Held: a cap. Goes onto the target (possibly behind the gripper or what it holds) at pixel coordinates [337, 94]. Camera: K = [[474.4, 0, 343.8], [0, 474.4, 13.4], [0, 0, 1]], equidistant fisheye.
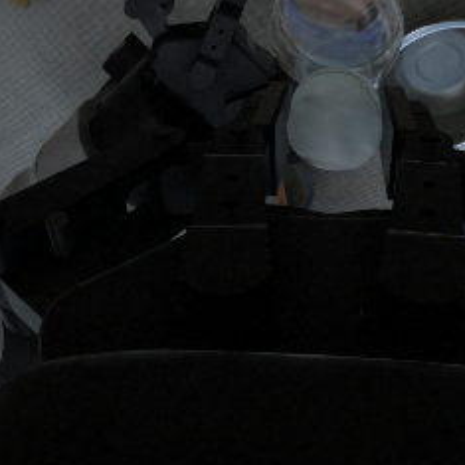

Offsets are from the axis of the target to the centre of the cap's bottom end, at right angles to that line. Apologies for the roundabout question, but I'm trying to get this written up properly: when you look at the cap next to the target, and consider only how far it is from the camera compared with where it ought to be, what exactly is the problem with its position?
It's too far from the camera
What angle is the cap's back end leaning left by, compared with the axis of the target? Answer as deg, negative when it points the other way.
+2
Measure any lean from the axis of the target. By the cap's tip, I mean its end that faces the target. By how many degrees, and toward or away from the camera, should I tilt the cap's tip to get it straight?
10 degrees, toward the camera.
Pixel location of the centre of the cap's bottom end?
(335, 108)
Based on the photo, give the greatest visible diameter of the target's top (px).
73 px
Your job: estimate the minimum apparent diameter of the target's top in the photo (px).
57 px
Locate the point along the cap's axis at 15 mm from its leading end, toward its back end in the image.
(334, 131)
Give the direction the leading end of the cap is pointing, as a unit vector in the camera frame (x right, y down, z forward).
[0.02, -0.30, 0.95]
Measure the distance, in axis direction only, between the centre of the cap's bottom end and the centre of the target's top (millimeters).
5.2 mm
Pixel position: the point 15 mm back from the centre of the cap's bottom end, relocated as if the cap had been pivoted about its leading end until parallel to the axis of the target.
(336, 138)
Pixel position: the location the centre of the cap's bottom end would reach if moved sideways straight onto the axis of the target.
(337, 103)
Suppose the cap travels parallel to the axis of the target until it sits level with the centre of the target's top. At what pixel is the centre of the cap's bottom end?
(335, 99)
